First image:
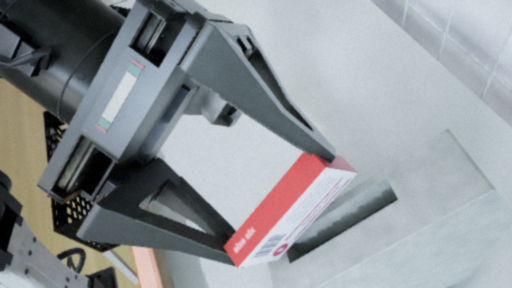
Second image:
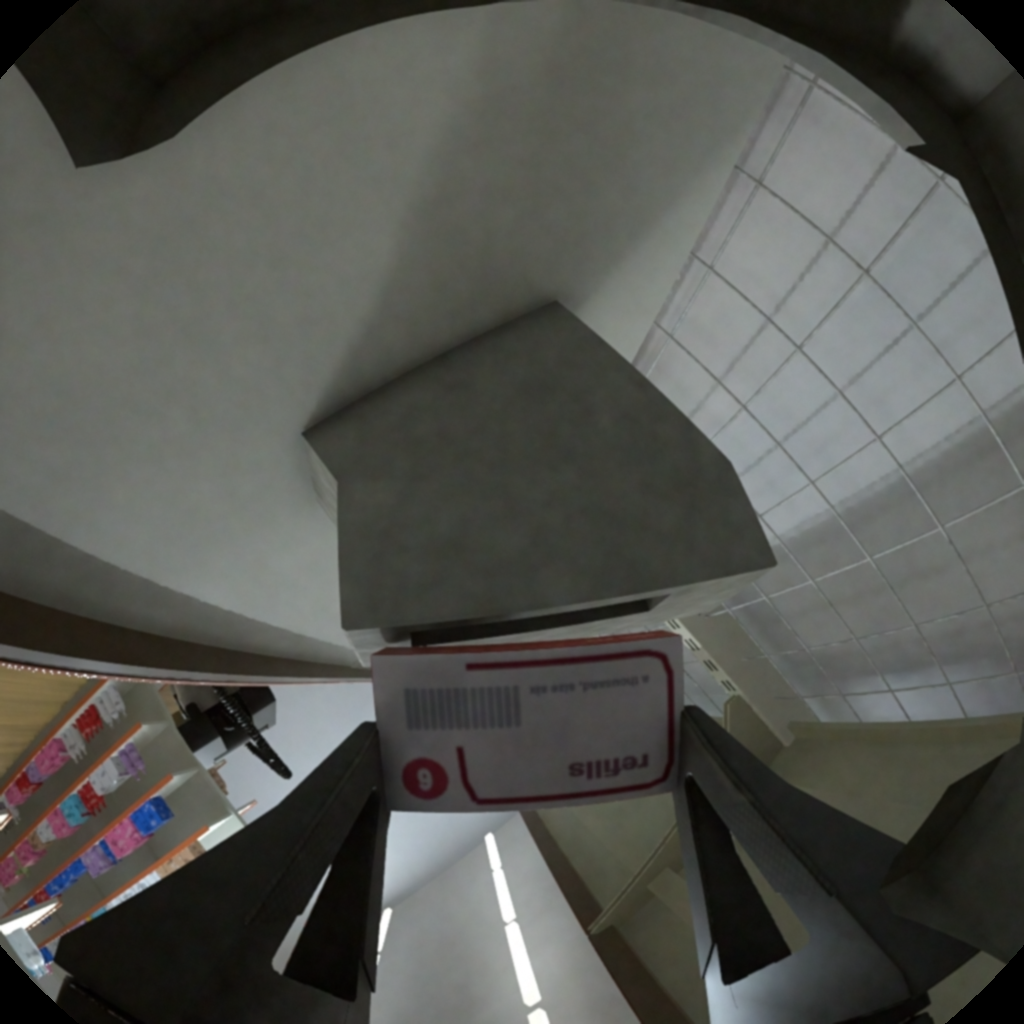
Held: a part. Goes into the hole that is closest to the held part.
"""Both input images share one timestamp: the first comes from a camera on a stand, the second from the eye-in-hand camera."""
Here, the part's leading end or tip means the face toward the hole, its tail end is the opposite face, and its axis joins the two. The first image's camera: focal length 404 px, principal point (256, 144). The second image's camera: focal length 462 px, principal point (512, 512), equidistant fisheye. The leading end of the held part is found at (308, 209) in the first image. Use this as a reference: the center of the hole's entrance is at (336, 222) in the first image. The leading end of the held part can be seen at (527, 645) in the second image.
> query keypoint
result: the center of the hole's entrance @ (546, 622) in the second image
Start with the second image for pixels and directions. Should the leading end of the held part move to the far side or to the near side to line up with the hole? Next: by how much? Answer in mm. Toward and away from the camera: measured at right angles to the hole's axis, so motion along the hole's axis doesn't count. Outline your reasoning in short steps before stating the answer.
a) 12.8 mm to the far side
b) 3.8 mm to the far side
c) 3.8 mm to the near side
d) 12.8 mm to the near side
The second image: leading end at (527, 645), hole at (546, 622)
The first image: leading end at (308, 209), hole at (336, 222)
Let g be the gap along the axis, d the offset away from the second image's camera, and s the offset to the right in the second image
s ≈ -5.5 mm
In the second image it looks 3.9 mm out along the axis: 0.97 g + 0.25 d + 0.01 s = 3.9
In the first image it looks 15.5 mm out along the axis: 0.59 g - 0.78 d - 0.22 s = 15.5
Solving: g = 7.4 mm, d = -12.8 mm
Final answer: a
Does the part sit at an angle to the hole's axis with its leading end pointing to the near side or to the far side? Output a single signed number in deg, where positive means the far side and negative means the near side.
-19
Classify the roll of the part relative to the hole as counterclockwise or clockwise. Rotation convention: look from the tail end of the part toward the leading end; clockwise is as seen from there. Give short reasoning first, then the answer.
Across its leading end, its midline runs from (378, 650) to (672, 631)
Matched to the hole, that would run from (372, 654) to (658, 629)
So it's rolled about 13° counterclockwise
Final answer: counterclockwise
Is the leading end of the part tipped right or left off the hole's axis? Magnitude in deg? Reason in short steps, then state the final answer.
Leading end at (527, 645)
30 mm back along its center line: (534, 773)
If it were straight, that would be at (557, 781)
The difference has a component of 23.0 px left
At about 4.71 px/mm, that's 23.0 / 4.71 = 4.9 mm
Its tail end leans asin(4.9 / 30) = 9° that way, so its leading end points right
Final answer: 9° right
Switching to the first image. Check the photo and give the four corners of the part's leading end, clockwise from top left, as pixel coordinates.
(340, 155), (358, 172), (278, 260), (264, 241)
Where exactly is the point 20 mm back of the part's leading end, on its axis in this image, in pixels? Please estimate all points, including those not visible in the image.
(289, 209)
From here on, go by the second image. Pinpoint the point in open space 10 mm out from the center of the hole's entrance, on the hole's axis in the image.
(555, 661)
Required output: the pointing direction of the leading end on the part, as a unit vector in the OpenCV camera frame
[-0.06, -0.99, 0.16]
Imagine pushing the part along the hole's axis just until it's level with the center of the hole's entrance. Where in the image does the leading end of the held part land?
(520, 613)
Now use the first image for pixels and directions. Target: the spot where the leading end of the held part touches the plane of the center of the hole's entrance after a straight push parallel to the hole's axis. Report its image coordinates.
(316, 213)
